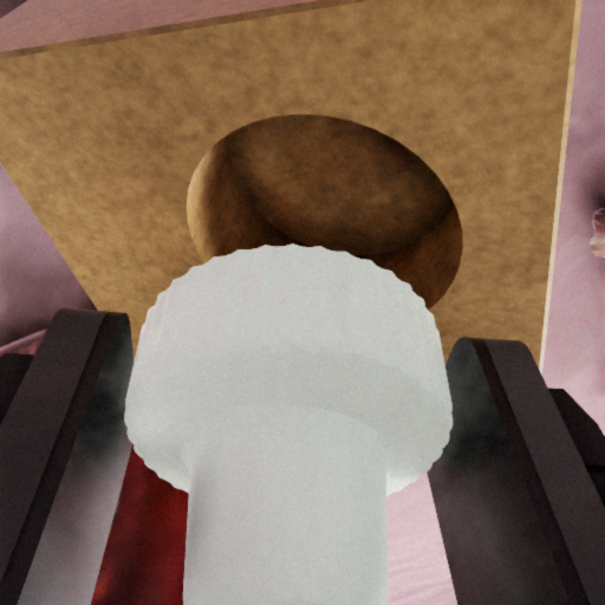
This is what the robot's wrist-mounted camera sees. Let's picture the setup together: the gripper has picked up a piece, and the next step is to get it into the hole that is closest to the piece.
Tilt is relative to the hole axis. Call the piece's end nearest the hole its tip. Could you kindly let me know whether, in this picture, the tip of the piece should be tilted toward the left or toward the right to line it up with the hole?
The tip should be tilted toward the right.
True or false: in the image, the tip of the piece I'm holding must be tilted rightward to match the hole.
True
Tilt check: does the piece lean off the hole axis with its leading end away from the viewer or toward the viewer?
Away
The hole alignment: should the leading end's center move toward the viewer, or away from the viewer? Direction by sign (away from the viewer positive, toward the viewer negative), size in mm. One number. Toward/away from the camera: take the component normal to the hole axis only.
-5.4
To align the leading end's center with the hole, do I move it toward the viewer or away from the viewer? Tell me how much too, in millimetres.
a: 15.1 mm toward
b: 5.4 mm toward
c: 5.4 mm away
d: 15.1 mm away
b
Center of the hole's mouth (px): (319, 243)
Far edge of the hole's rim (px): (293, 326)
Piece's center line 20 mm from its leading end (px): (288, 492)
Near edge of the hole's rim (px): (356, 122)
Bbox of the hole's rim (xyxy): [186, 114, 462, 335]
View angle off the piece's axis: 50°
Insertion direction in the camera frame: [0.22, -0.71, 0.67]
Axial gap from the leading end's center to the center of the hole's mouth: 17.1 mm
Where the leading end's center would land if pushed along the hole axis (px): (316, 269)
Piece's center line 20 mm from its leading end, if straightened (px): (248, 491)
